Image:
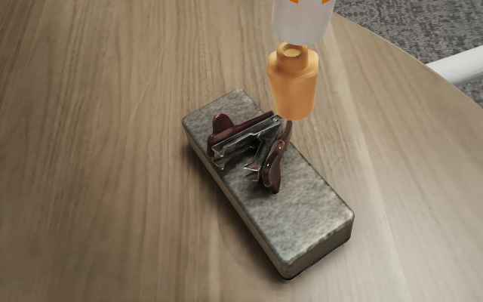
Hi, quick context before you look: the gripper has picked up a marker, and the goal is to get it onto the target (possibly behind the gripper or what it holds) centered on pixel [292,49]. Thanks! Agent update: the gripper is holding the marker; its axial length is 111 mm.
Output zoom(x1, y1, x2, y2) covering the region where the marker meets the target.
zoom(240, 0, 350, 110)
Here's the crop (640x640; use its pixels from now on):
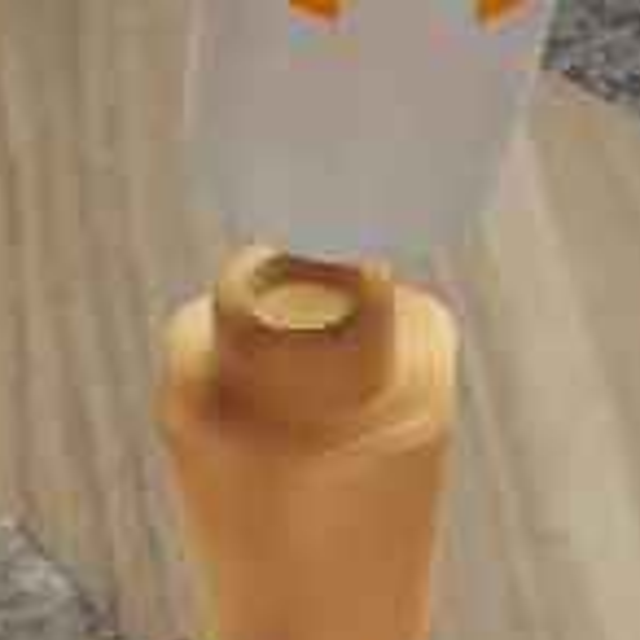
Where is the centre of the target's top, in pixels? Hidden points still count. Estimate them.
[302, 287]
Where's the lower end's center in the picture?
[346, 140]
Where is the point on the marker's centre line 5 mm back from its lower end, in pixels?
[358, 71]
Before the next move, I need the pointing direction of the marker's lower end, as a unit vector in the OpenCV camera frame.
[-0.01, 0.44, 0.90]
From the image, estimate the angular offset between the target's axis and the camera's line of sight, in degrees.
48 degrees
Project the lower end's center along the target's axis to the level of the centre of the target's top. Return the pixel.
[348, 317]
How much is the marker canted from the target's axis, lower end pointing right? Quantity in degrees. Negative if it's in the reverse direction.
-8
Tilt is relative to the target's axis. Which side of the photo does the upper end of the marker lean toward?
The right.
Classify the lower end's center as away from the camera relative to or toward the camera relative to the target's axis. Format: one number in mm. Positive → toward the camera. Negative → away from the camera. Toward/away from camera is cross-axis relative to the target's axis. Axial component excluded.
3
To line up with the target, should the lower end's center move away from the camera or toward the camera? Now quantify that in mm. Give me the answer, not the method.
Away, 3 mm
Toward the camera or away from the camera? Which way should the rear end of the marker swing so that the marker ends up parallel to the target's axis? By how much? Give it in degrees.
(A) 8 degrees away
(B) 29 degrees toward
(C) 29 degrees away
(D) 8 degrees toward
A
